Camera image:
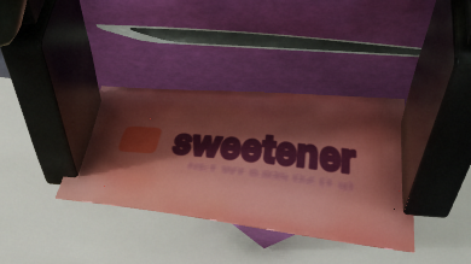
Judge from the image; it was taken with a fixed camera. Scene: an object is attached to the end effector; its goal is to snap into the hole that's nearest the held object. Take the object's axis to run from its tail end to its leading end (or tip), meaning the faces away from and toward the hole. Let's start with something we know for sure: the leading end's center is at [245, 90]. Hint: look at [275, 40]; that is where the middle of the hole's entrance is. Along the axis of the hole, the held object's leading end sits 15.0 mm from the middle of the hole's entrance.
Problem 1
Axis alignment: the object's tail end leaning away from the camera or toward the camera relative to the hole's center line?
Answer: Toward
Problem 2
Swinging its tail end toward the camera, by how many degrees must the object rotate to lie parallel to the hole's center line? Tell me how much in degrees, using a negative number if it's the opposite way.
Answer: -9
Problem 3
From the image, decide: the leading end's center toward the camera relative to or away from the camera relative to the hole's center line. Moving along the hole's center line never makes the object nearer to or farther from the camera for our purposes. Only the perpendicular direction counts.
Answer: Toward
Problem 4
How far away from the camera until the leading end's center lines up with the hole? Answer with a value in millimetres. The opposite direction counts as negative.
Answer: 2
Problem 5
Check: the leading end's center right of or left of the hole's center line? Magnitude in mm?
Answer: Left, 4 mm
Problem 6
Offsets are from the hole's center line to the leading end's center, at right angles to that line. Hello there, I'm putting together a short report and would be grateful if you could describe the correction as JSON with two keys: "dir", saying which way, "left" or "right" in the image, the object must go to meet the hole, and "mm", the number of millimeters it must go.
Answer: {"dir": "right", "mm": 4}
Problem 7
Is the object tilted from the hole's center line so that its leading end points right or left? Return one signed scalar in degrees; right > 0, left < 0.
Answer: -1
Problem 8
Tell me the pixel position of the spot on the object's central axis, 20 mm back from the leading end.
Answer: [233, 165]
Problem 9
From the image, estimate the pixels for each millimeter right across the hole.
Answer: 4.8
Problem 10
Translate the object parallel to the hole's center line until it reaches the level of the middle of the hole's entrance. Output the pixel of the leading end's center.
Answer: [255, 32]
